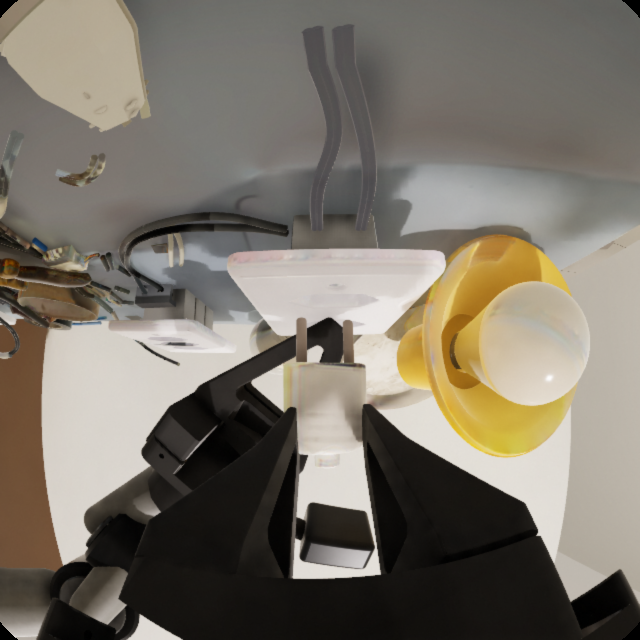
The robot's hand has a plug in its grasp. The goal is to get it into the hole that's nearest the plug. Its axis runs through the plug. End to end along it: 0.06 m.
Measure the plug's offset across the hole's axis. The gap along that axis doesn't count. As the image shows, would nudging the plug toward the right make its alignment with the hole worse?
No

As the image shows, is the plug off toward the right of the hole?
No

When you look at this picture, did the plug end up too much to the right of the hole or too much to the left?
left

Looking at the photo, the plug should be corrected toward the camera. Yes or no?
No
